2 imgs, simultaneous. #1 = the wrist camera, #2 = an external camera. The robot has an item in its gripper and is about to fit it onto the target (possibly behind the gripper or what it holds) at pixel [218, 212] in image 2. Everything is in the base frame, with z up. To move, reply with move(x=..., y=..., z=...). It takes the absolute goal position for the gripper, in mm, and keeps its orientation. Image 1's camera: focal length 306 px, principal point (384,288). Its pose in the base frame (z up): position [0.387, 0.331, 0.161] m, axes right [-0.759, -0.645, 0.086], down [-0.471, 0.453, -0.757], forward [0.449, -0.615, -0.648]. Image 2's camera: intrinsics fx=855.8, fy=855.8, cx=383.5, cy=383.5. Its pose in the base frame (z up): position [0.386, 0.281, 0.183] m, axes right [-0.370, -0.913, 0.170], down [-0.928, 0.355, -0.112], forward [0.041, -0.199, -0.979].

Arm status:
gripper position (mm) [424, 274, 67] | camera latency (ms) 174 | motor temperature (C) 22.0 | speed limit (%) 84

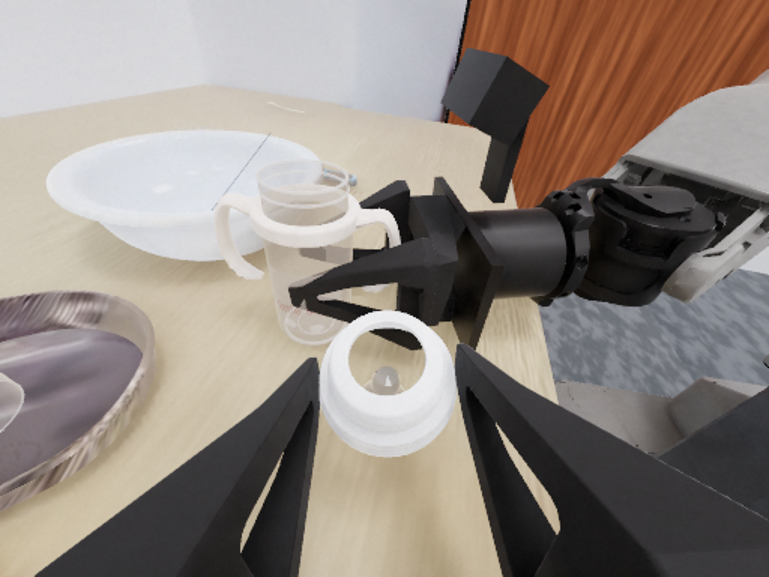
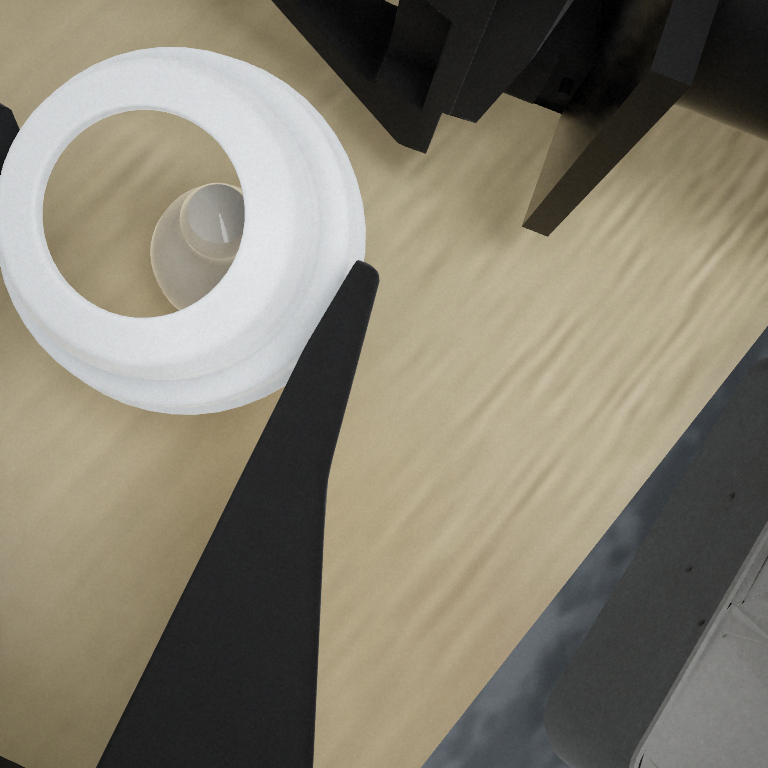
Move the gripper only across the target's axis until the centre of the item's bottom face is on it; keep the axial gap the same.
move(x=428, y=268, z=67)
